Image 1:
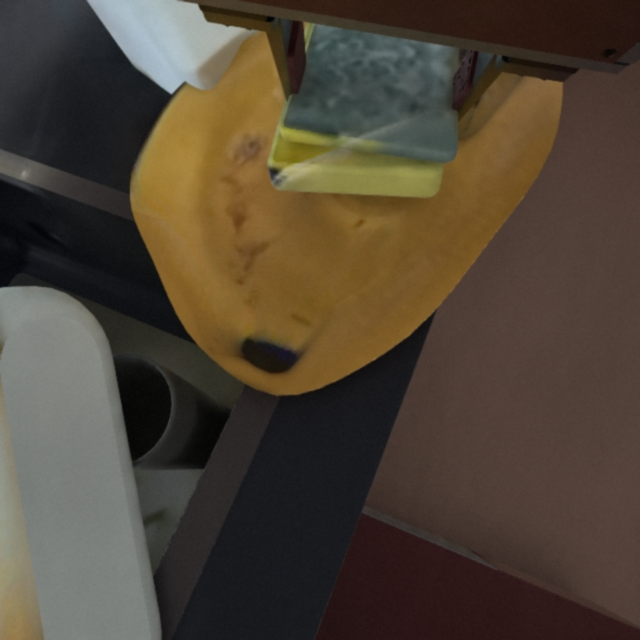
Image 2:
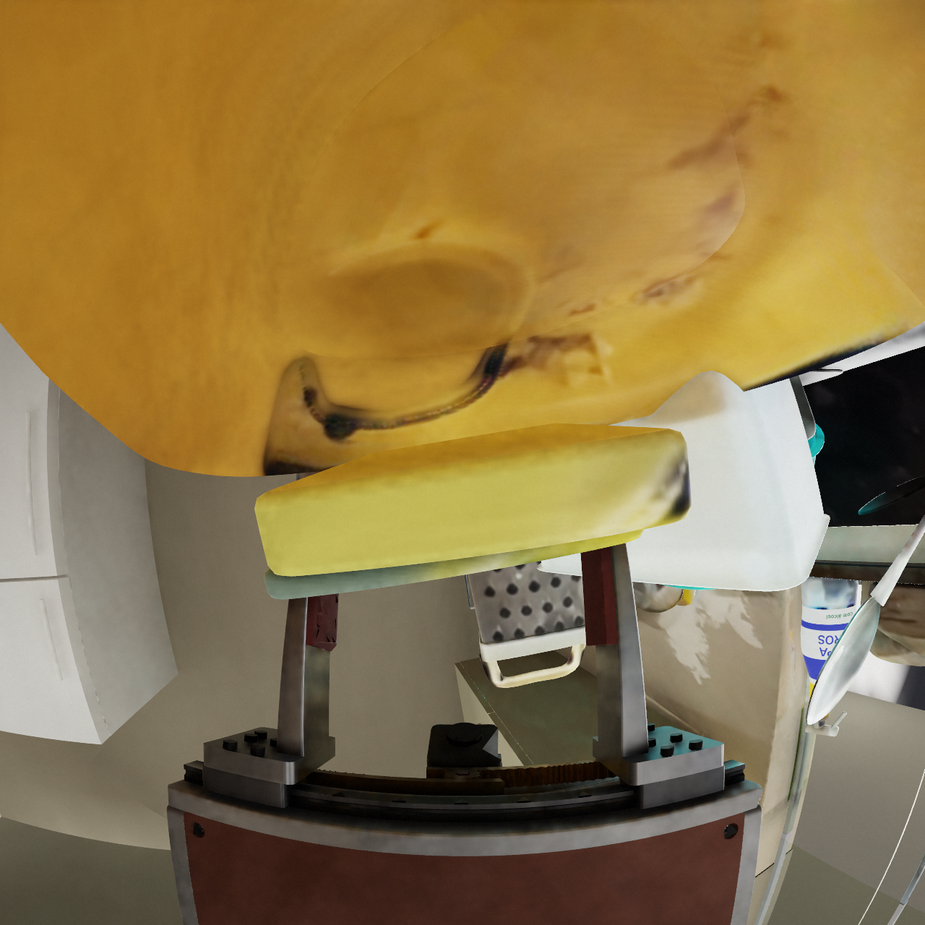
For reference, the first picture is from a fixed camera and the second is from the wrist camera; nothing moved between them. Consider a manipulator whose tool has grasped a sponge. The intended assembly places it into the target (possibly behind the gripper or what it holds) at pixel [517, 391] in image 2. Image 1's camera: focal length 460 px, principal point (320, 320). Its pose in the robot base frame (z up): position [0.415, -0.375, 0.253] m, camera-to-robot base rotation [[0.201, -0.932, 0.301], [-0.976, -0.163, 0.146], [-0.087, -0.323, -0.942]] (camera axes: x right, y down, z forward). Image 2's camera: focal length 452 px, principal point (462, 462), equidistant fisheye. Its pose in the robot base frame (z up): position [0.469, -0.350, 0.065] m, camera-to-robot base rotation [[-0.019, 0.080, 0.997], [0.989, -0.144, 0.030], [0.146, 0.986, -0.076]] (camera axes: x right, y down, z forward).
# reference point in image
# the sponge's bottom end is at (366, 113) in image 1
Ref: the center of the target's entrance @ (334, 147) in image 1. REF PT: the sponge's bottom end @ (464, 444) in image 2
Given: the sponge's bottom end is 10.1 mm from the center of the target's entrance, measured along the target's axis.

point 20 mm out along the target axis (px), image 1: (332, 121)
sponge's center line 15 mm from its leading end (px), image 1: (367, 88)
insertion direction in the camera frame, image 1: [0.09, 0.32, 0.94]
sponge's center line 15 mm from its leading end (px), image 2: (472, 493)
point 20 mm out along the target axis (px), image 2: (529, 465)
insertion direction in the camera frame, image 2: [-0.15, -0.99, 0.08]
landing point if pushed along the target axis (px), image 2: (459, 410)
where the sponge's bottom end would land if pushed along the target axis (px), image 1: (366, 127)
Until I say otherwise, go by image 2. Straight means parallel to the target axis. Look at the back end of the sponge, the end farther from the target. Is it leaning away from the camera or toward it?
Away
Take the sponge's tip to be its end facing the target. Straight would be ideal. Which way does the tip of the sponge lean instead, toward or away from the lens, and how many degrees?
Toward the lens, 10°
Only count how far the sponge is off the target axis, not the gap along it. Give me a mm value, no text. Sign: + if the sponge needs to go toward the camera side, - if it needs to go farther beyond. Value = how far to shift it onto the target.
14.4
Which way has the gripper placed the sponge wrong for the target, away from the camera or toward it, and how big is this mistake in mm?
Away from the camera, 14.4 mm.
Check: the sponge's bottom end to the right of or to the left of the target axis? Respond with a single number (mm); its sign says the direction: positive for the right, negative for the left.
-17.1
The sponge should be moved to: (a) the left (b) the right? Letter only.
b
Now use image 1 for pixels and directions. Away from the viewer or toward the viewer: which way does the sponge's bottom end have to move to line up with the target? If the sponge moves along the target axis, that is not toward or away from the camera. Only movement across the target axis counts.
toward
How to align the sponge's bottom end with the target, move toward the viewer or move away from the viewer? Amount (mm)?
12.6 mm toward
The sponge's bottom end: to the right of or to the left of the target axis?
right
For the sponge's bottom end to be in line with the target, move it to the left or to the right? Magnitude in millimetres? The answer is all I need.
18.5 mm left
